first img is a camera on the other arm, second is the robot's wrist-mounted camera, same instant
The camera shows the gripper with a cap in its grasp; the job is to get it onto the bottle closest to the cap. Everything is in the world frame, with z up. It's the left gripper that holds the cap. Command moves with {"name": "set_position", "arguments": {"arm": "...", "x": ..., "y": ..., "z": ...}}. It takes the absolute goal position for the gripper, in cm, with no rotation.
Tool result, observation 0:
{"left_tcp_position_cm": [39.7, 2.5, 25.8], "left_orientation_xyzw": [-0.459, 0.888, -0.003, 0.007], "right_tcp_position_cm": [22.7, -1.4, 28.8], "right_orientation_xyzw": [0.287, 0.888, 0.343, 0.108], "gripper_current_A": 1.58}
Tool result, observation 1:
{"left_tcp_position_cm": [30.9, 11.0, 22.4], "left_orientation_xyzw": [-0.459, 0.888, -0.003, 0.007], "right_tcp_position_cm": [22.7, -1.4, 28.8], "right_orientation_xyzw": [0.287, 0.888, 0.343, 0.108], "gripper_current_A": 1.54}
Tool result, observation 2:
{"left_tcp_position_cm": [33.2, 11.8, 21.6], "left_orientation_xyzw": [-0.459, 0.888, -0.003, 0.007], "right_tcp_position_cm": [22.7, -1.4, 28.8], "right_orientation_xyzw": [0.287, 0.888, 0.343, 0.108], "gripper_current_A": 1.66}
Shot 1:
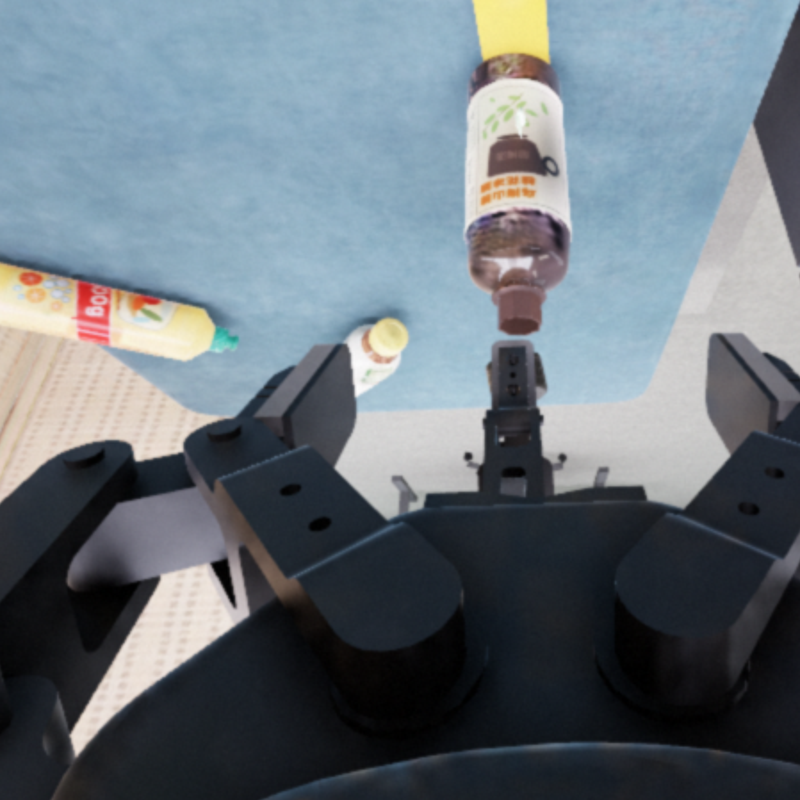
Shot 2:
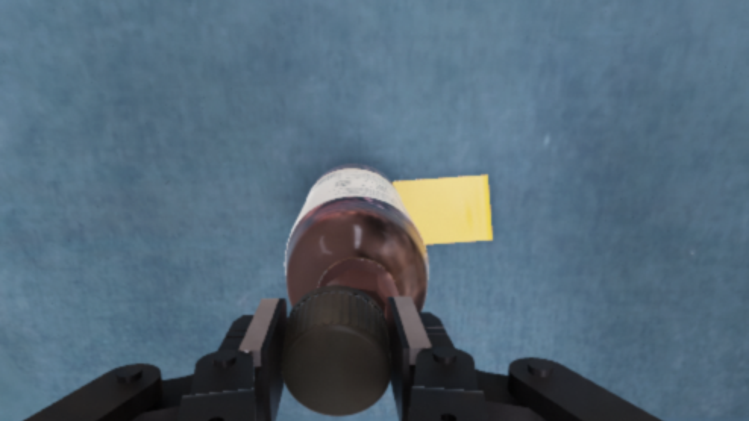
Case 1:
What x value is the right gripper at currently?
22.7 cm

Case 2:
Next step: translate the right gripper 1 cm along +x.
{"name": "set_position", "arguments": {"arm": "right", "x": 23.7, "y": -1.4, "z": 28.8}}
